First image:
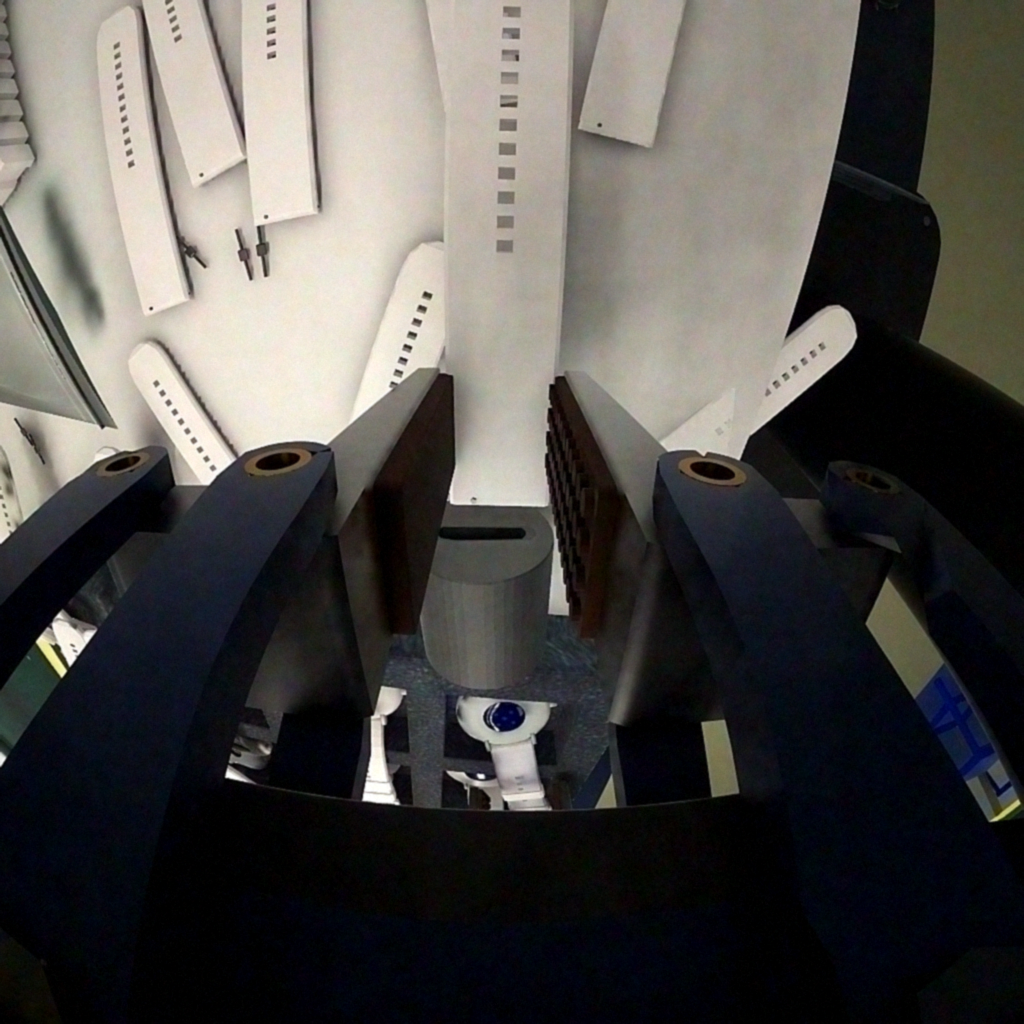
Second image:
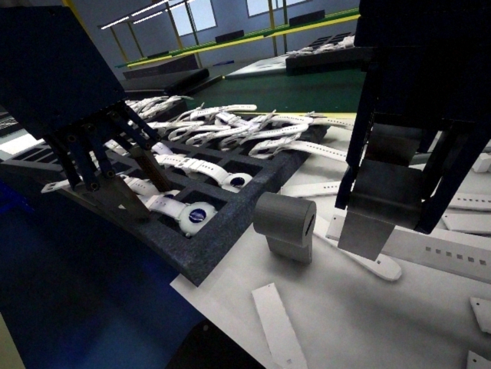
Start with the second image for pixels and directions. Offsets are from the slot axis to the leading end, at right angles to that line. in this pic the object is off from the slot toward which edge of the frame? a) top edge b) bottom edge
a
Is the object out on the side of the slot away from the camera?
No
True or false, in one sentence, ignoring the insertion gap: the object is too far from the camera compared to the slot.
False, it is not too far from the camera.
